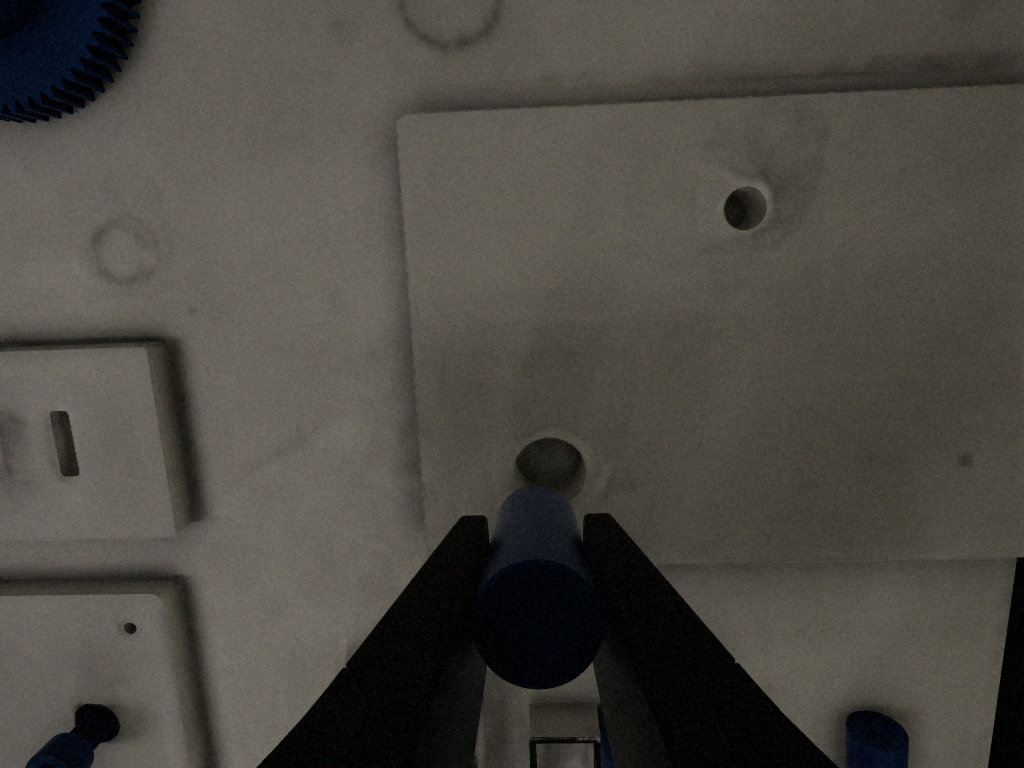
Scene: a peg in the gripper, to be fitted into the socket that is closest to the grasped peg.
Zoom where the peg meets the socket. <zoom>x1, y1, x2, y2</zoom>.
<zoom>370, 328, 810, 768</zoom>
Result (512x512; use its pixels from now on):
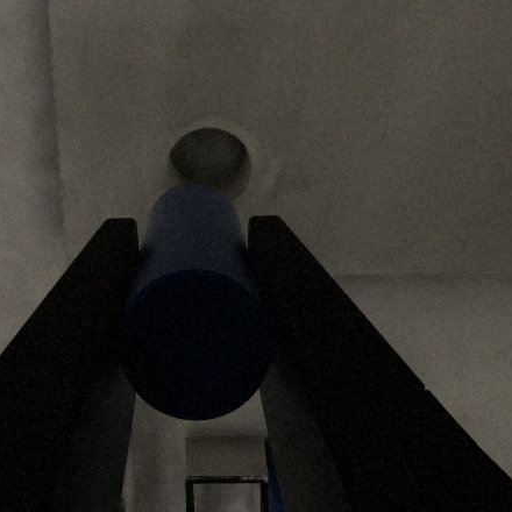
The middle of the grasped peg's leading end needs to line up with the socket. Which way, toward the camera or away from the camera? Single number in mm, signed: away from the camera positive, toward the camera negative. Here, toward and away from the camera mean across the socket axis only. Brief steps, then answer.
Leading end at (193, 228), socket at (209, 168)
Gap along the axis ≈ 25.3 mm
Pushed straight in, it lands at (193, 176)
Its miss has a component of 7.0 px away from the camera
Scale that way ≈ 4.63 px/mm
Offset = 7.0 / 4.63 = 1.5 mm
Final answer: -1.5
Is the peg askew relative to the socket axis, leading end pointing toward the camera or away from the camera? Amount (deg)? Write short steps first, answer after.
If it were straight, the peg would be seen about 25° from end-on
It's seen about 14° from end-on
Its rear end leans 25 - 14 = 11° toward the camera, so its leading end points away from the camera
Final answer: Away, 11°
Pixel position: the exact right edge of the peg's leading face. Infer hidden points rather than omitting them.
(240, 227)
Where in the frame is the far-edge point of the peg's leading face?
(195, 275)
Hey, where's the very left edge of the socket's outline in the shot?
(166, 169)
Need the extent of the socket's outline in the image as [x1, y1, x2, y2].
[167, 128, 251, 207]
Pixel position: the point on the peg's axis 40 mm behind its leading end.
(194, 314)
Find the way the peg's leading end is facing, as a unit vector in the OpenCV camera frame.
[0.04, -0.02, 1.00]
